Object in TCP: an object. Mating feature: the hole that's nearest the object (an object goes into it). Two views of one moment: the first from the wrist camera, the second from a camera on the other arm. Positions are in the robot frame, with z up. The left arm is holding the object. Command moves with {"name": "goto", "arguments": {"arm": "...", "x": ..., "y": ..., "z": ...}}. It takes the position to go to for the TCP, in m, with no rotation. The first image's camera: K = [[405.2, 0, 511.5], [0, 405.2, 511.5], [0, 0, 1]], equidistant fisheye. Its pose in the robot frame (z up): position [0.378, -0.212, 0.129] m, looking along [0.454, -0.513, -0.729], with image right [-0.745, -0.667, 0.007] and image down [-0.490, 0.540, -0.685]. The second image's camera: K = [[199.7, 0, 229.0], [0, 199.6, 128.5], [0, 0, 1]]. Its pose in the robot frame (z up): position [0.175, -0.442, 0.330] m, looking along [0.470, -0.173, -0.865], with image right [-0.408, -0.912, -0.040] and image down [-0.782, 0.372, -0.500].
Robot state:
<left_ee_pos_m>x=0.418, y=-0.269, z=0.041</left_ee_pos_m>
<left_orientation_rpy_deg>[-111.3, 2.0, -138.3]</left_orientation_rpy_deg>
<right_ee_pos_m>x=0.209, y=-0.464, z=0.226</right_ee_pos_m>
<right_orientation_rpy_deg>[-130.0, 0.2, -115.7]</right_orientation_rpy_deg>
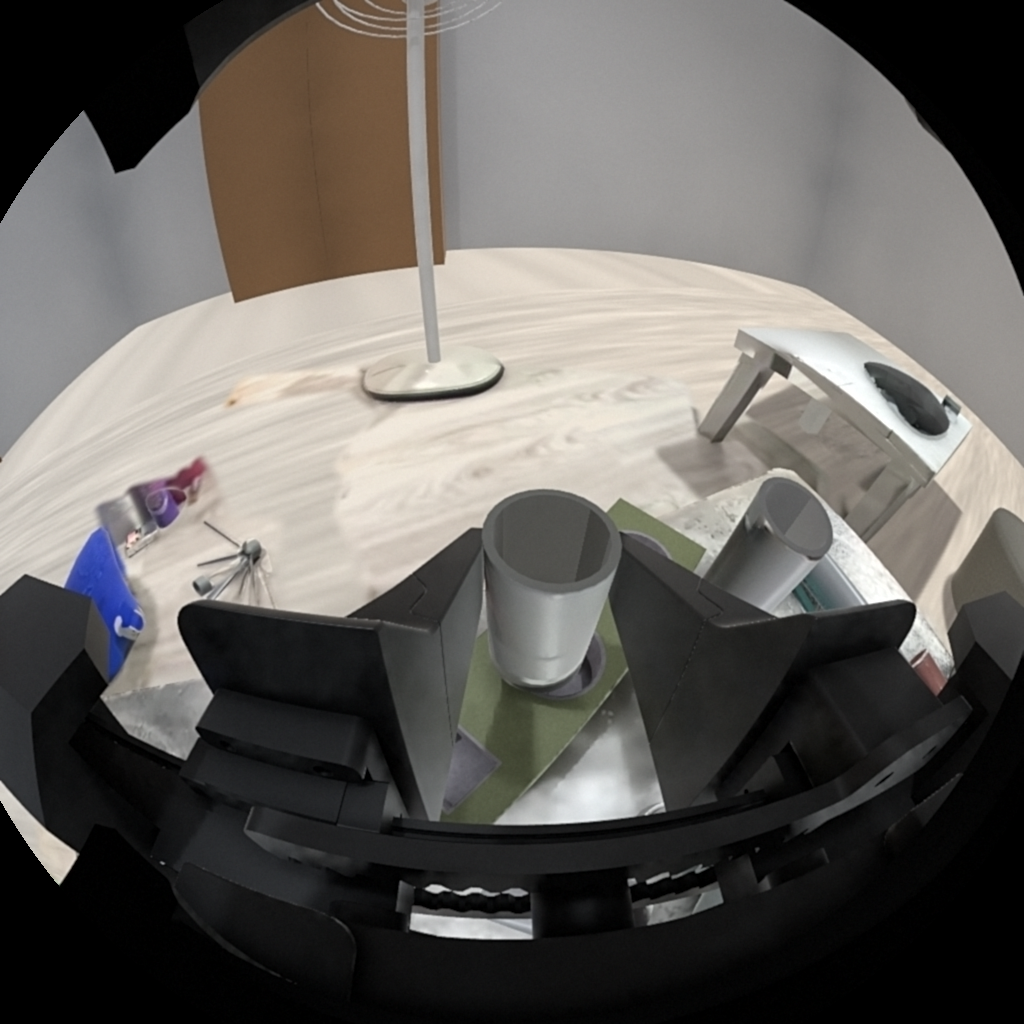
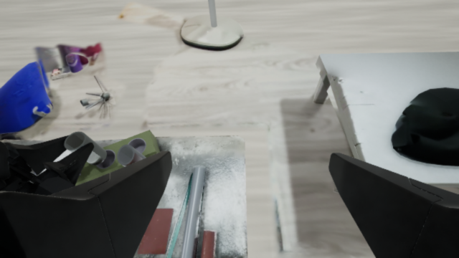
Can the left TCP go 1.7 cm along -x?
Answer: {"name": "goto", "arguments": {"arm": "left", "x": 0.401, "y": -0.269, "z": 0.041}}
